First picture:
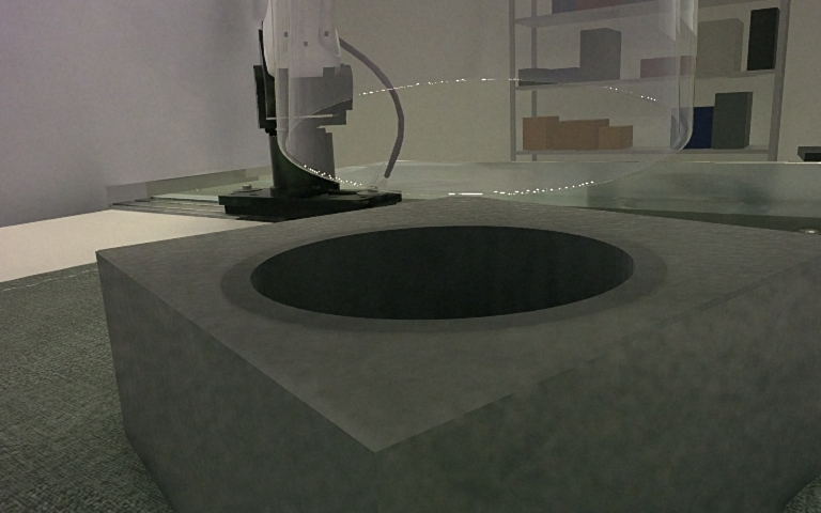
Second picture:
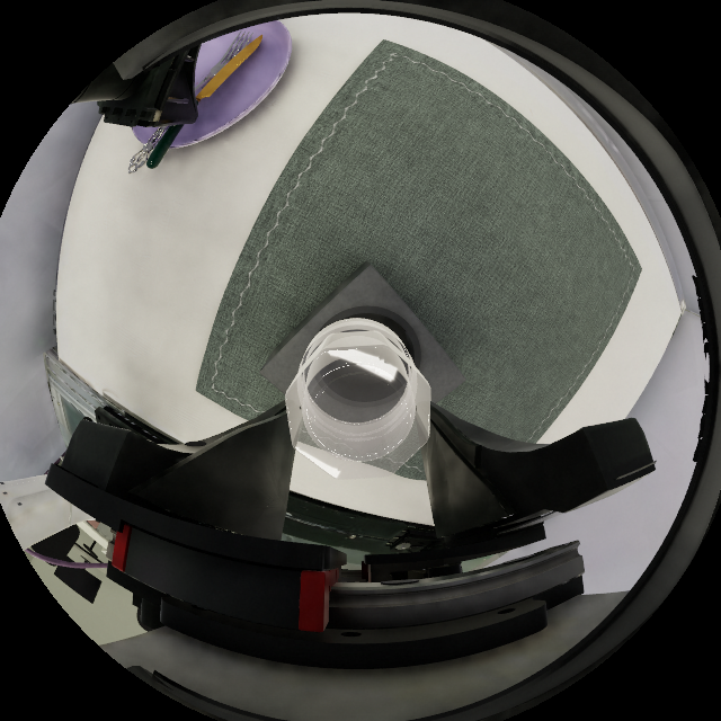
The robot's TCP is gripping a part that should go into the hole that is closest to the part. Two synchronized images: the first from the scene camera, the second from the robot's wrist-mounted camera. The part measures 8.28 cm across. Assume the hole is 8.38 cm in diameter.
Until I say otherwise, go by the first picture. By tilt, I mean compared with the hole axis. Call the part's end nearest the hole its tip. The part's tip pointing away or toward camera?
away
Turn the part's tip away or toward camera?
toward
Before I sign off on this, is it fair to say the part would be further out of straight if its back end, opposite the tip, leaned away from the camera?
No
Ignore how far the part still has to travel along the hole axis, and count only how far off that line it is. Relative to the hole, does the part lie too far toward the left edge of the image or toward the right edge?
It lies too far toward the right edge.
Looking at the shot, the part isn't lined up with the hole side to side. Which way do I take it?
Left
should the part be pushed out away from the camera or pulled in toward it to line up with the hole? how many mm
pushed out away from the camera, 3 mm
